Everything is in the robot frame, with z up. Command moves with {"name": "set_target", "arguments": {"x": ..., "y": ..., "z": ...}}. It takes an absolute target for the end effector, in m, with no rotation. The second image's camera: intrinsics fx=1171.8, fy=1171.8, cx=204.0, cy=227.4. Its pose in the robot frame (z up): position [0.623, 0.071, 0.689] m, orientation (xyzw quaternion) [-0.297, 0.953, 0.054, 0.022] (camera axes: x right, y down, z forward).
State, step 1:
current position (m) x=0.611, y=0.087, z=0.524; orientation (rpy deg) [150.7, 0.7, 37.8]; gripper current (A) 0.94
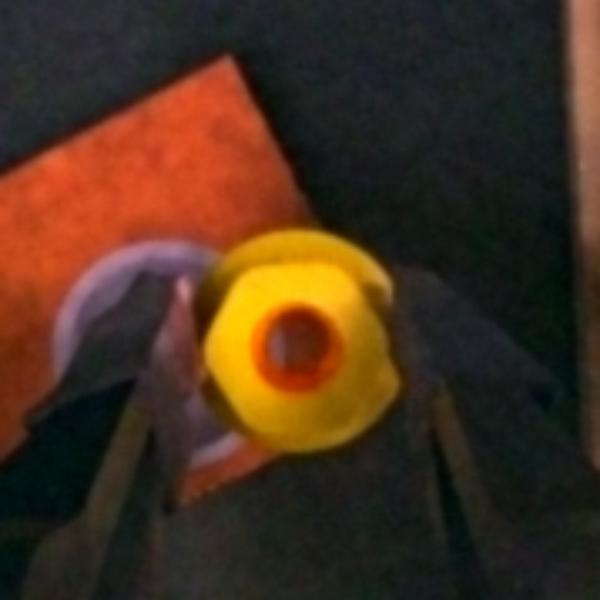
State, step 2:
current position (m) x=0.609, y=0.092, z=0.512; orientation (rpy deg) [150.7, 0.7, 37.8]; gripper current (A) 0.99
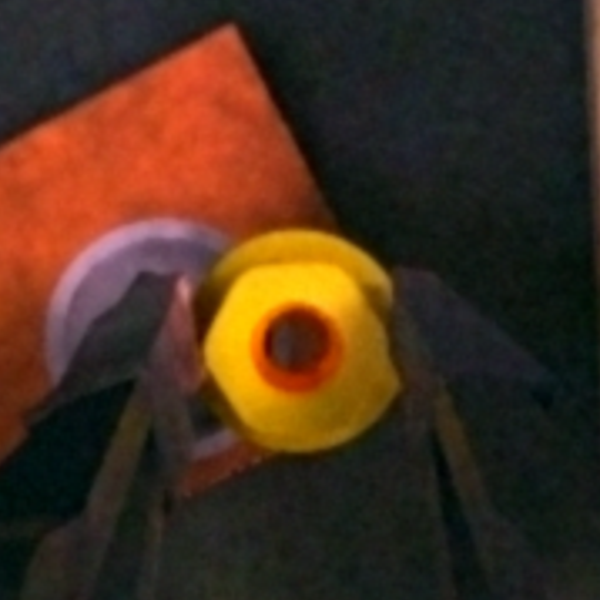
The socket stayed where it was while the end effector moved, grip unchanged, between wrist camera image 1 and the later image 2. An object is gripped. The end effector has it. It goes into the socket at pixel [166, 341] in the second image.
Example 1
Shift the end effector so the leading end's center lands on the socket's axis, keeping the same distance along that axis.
{"name": "set_target", "arguments": {"x": 0.625, "y": 0.110, "z": 0.512}}
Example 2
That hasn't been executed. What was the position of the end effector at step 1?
x=0.611, y=0.087, z=0.524
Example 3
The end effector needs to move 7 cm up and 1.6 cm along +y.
{"name": "set_target", "arguments": {"x": 0.609, "y": 0.108, "z": 0.582}}
